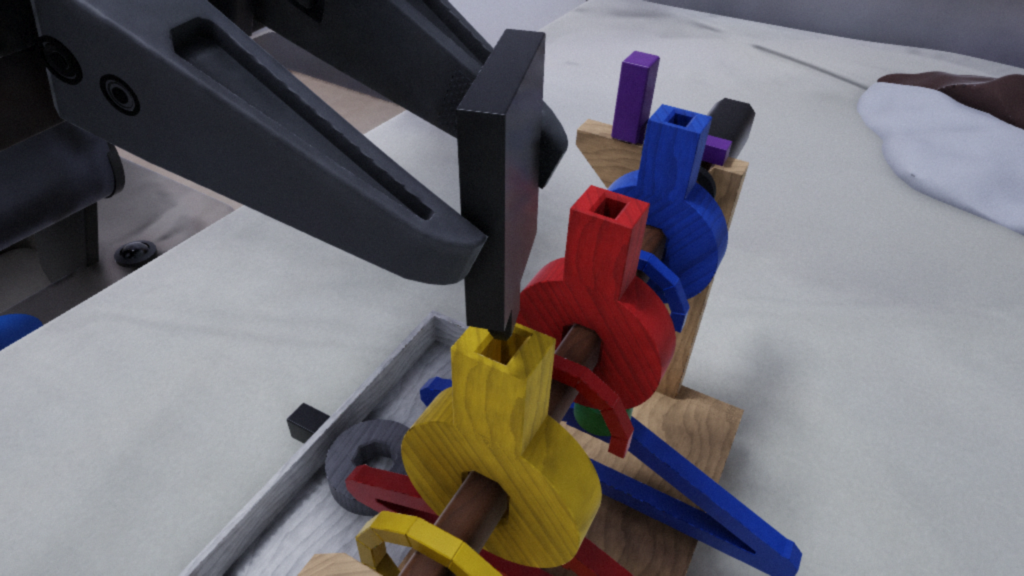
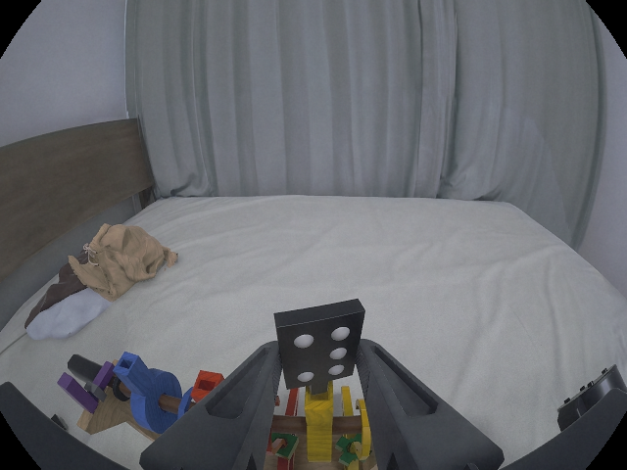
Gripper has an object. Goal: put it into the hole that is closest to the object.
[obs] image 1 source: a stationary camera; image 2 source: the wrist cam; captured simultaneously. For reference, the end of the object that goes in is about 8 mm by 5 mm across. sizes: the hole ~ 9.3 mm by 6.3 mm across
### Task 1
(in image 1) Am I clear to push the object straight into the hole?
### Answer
No. Turn the object 16° clockwise, as seen from its top. Then push it straight in.
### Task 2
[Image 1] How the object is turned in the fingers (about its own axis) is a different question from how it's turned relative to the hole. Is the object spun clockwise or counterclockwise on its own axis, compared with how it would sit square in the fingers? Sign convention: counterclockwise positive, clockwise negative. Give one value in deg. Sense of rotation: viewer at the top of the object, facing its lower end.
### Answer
15
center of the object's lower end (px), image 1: [503, 330]
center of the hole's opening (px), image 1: [503, 342]
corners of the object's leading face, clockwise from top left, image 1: [498, 317], [516, 320], [509, 344], [490, 340]
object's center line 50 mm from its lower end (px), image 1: [505, 108]
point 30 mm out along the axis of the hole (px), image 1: [508, 226]
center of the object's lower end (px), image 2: [318, 391]
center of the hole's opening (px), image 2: [319, 394]
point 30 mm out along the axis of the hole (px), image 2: [318, 361]
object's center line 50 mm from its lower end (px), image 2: [319, 326]
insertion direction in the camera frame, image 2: [0.03, 0.90, 0.44]
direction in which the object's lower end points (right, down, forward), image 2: [0.00, 0.89, 0.45]
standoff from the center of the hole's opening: 3.2 mm
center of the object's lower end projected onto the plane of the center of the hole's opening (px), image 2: [318, 394]
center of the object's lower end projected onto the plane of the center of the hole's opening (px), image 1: [503, 341]
